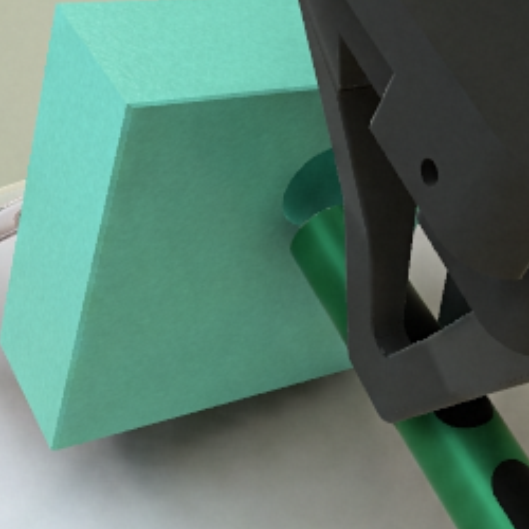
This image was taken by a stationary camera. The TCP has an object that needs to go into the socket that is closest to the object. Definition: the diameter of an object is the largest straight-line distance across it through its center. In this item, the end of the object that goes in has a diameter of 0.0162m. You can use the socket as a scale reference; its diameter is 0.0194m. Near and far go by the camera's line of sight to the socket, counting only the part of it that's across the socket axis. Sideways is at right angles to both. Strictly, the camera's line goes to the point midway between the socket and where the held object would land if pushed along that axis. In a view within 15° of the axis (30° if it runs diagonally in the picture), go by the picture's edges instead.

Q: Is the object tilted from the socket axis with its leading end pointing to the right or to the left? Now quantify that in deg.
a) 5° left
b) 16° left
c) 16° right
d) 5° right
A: d
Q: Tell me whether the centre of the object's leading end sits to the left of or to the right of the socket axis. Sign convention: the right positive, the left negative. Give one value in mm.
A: -5.5
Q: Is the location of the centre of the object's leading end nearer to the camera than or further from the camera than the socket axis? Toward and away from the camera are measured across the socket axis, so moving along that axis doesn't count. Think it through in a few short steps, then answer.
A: Leading end at (326, 231), socket at (326, 186)
Gap along the axis ≈ 4.7 mm
Pushed straight in, it lands at (313, 215)
Its miss has a component of 14.2 px further from the camera
Scale that way ≈ 3.08 px/mm
Offset = 14.2 / 3.08 = 4.6 mm
Final answer: further
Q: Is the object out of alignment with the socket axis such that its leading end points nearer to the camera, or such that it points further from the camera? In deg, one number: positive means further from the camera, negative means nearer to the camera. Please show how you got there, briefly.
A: Leading end at (326, 231)
50 mm back along its center line: (465, 450)
If it were straight, that would be at (483, 428)
The difference has a component of 6.0 px further from the camera
At about 2.42 px/mm, that's 6.0 / 2.42 = 2.5 mm
Its rear end leans asin(2.5 / 50) = 3° that way, so its leading end points nearer to the camera
Final answer: -3
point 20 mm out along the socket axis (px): (384, 255)
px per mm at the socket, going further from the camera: 3.1
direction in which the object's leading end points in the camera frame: [-0.46, -0.67, 0.58]
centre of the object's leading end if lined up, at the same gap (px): (339, 201)
